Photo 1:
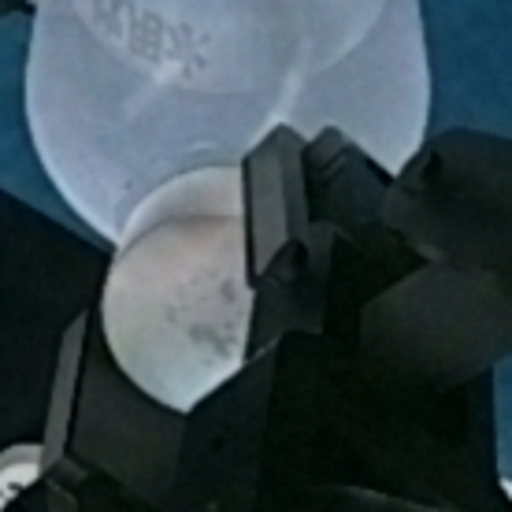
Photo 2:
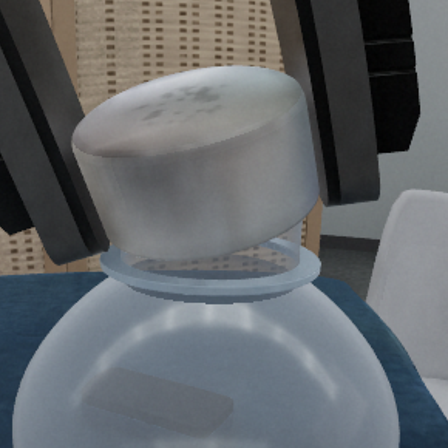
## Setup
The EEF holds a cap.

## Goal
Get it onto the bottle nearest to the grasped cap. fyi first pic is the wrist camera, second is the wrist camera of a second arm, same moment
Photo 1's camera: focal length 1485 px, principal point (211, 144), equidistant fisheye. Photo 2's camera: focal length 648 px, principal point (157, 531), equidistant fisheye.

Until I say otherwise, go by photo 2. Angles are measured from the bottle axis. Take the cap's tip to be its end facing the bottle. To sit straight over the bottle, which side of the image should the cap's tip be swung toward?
Left
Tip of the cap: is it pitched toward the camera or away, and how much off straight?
Away, 19°
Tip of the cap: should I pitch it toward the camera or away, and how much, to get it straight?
Toward, 19°
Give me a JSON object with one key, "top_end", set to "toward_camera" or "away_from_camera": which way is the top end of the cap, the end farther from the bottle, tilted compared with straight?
{"top_end": "toward_camera"}
